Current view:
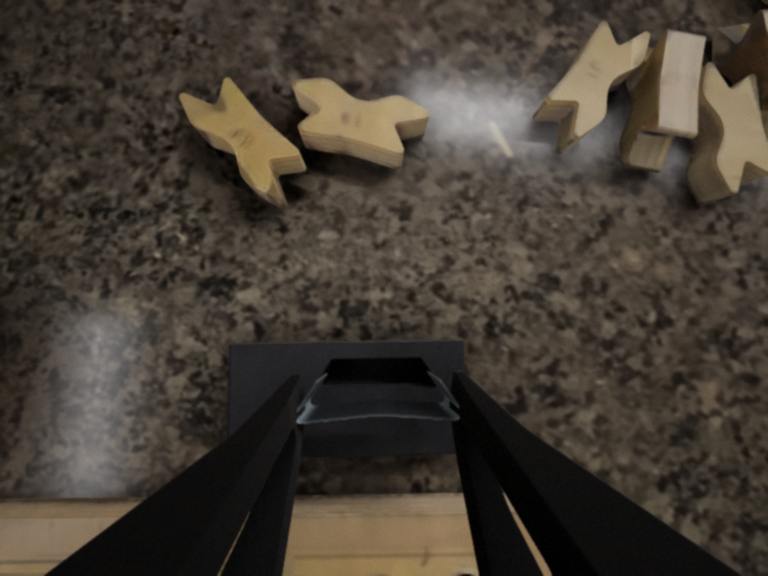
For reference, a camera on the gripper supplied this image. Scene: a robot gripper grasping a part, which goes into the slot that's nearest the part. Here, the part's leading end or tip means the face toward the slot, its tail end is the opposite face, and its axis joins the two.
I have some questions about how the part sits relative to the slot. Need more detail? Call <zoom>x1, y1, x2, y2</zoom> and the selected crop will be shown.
<zoom>260, 310, 470, 520</zoom>
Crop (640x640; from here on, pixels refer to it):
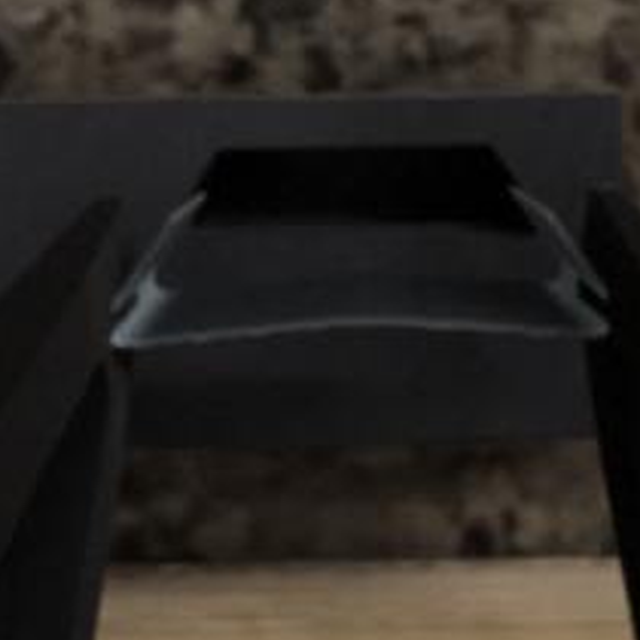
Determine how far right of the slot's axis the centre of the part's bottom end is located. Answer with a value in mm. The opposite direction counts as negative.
0.2
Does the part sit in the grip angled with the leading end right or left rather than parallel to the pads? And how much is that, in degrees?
0.2° right
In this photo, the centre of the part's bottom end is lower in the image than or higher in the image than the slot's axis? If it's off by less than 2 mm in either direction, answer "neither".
lower
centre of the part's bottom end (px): [358, 240]
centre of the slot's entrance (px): [355, 194]
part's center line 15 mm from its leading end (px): [360, 263]
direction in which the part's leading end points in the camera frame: [-0.03, 0.12, 0.99]
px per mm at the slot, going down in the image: 7.9
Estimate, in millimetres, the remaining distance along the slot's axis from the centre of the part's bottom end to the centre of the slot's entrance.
Can't tell exactly when looking along the axis: about 12 to 27 mm. A look from the side would help.
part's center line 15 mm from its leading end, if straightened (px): [360, 267]
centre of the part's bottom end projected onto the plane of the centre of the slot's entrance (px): [356, 214]
